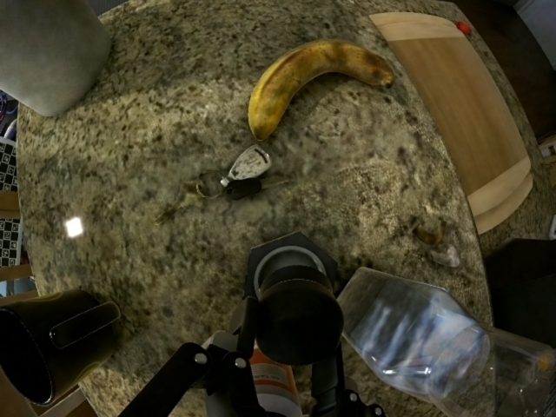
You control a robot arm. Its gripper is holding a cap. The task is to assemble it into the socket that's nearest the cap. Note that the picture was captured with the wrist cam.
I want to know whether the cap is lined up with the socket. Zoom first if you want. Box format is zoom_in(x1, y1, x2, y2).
zoom_in(210, 220, 380, 390)
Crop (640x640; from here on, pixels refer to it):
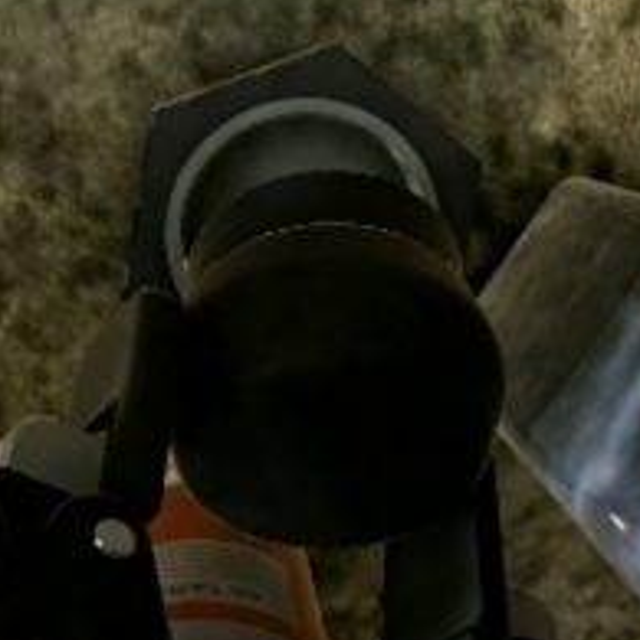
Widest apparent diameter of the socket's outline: 248 px
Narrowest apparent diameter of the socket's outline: 238 px
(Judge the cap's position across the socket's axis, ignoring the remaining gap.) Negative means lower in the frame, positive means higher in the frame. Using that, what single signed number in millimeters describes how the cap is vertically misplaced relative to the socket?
-3.9 mm
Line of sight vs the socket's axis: 12°
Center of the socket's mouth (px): [304, 235]
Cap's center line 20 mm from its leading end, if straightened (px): [341, 312]
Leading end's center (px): [324, 283]
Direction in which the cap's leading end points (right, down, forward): [0.03, -0.34, 0.94]
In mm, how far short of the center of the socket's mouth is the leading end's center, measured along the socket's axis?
Unclear from nearly end-on: about 16 to 37 mm. A side view would help.
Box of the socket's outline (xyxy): [180, 112, 425, 352]
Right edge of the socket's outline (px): [426, 231]
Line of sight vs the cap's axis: 40°
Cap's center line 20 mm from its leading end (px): [328, 362]
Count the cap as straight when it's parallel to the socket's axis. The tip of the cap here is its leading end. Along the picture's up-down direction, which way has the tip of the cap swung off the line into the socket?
Upward
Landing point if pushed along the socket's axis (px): [308, 254]
